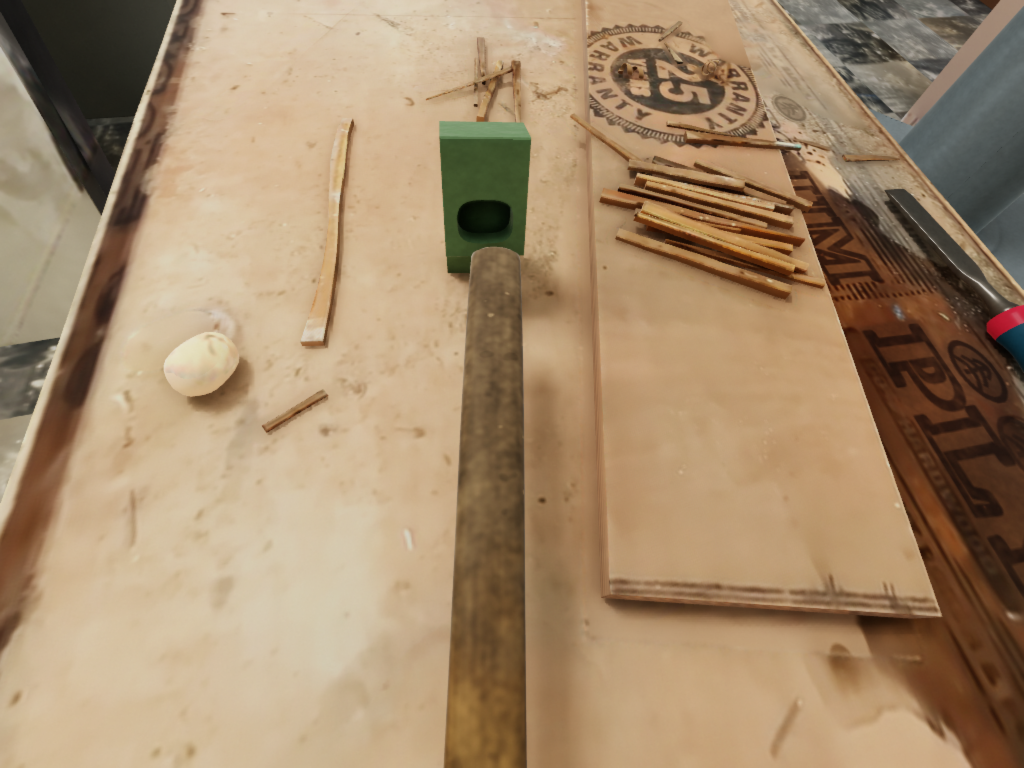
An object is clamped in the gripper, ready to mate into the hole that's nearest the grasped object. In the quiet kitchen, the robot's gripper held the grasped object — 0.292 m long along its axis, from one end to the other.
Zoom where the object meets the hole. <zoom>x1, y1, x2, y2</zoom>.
<zoom>370, 140, 660, 430</zoom>
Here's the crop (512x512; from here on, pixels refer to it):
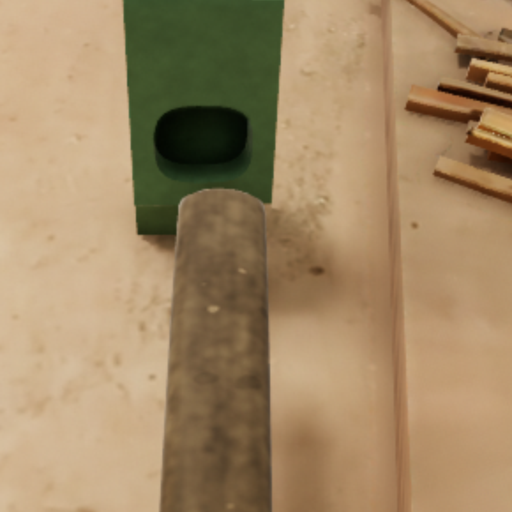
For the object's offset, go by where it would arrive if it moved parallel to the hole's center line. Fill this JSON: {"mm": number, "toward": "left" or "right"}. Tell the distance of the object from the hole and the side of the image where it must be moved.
{"mm": 2, "toward": "left"}
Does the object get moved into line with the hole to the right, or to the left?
left
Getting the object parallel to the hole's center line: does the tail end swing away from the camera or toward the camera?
Toward
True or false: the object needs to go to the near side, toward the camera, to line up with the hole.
True
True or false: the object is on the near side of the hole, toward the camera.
False
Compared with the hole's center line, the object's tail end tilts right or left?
Left
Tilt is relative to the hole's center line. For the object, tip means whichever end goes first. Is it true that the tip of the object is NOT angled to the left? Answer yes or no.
yes
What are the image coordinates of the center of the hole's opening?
(203, 145)
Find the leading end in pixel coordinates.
(221, 207)
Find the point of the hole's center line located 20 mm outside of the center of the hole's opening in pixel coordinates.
(208, 173)
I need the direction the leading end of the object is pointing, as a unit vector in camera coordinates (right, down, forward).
[0.00, -0.87, 0.49]
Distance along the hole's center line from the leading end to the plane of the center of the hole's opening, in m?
0.034 m
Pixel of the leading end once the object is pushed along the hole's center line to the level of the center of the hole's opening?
(212, 156)
